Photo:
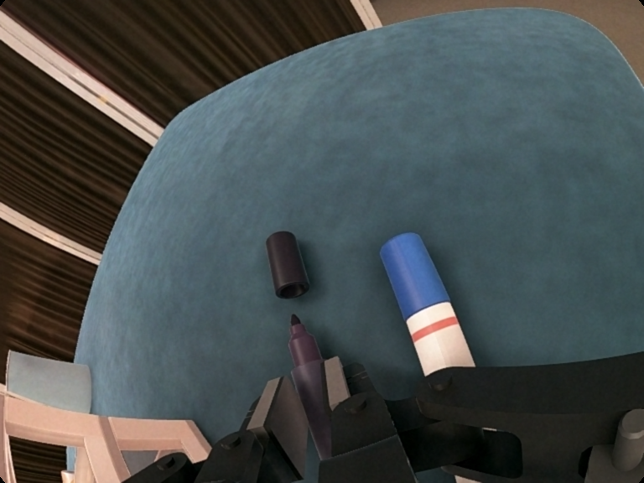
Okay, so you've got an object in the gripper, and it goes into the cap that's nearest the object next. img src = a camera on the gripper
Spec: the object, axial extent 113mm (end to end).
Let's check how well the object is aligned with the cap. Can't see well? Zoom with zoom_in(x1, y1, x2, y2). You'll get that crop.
zoom_in(250, 240, 400, 390)
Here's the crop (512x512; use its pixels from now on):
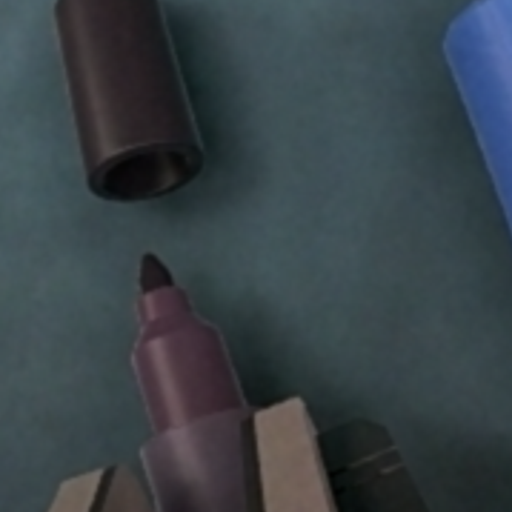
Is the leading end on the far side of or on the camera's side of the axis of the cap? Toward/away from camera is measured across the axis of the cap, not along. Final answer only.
Camera's side
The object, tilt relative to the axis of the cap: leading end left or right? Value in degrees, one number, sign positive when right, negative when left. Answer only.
-3
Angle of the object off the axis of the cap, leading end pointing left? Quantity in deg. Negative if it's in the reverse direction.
3
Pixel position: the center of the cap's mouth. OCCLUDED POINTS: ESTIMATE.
[146, 174]
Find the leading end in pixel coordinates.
[147, 254]
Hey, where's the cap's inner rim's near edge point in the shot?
[142, 154]
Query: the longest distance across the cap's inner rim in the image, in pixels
87 px
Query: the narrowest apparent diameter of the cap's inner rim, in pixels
39 px
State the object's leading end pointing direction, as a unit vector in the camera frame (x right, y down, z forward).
[-0.32, -0.74, 0.59]
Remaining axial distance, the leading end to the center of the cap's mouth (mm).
13 mm
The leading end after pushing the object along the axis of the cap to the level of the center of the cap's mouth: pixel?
[126, 168]
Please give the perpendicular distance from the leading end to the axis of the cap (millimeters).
4 mm
